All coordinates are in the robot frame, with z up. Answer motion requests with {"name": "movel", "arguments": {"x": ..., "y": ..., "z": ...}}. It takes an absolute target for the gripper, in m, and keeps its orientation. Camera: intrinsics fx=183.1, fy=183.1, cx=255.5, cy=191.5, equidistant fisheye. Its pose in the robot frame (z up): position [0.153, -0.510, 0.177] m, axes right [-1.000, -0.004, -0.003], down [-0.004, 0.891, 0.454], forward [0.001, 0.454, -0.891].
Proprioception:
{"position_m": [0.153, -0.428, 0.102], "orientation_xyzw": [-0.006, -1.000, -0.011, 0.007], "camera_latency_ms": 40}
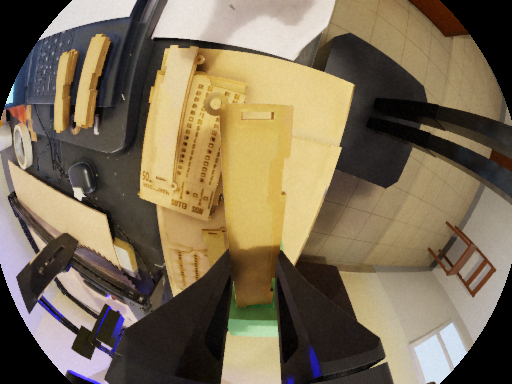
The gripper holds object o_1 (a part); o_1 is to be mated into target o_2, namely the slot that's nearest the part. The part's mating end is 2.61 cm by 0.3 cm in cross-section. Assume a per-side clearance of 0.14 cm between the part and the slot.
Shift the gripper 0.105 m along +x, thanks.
{"name": "movel", "arguments": {"x": 0.258, "y": -0.428, "z": 0.102}}
